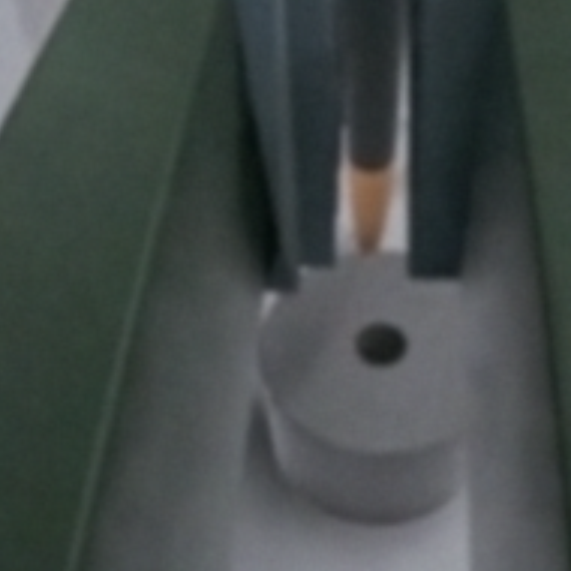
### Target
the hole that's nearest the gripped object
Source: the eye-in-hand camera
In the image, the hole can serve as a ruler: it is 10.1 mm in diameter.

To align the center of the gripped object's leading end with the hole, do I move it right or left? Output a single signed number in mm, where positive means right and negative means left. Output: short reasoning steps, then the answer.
Lower end at (368, 257), hole at (381, 344)
Gap along the axis ≈ 19.2 mm
Pushed straight in, it lands at (367, 310)
Its miss has a component of 14.0 px left
Scale that way ≈ 5.23 px/mm
Offset = 14.0 / 5.23 = 2.7 mm
So: +2.7

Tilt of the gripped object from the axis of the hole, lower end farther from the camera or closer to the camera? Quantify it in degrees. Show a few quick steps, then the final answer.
If it were straight, the gripped object would be seen about 34° from end-on
It's seen about 22° from end-on
Its top leans 34 - 22 = 12° closer to the camera, so its lower end points farther from the camera
So: 12° farther

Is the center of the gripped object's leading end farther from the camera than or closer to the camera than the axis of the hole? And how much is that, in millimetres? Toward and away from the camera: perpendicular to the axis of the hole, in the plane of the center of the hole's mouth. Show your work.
Lower end at (368, 257), hole at (381, 344)
Gap along the axis ≈ 19.2 mm
Pushed straight in, it lands at (367, 310)
Its miss has a component of 33.7 px farther from the camera
Scale that way ≈ 4.31 px/mm
Offset = 33.7 / 4.31 = 7.8 mm
So: 7.8 mm farther

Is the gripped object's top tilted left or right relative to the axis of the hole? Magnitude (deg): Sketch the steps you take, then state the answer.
Lower end at (368, 257)
50 mm back along its center line: (372, 124)
If it were straight, that would be at (369, 64)
The difference has a component of 4.1 px right
At about 7.12 px/mm, that's 4.1 / 7.12 = 0.6 mm
Its top leans asin(0.6 / 50) = 1° that way, so its lower end points left
So: 1° right
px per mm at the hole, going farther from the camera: 4.4
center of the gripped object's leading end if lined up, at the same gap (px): (382, 293)
